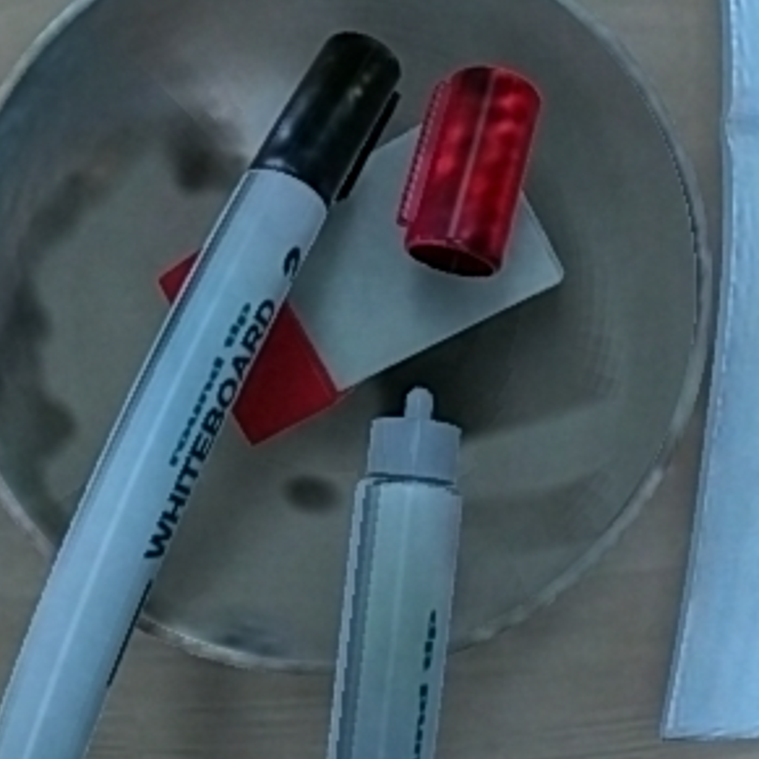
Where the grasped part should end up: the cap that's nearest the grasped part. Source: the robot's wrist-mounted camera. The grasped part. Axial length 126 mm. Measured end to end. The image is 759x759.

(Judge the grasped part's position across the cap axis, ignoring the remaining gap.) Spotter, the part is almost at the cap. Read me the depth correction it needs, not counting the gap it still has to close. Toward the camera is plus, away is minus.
-10.3 mm
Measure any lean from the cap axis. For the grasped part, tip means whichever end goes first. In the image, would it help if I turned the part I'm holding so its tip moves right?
Yes
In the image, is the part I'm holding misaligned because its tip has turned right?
No
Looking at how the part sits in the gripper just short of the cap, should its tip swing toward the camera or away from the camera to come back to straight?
Its tip should swing 6° toward the camera.
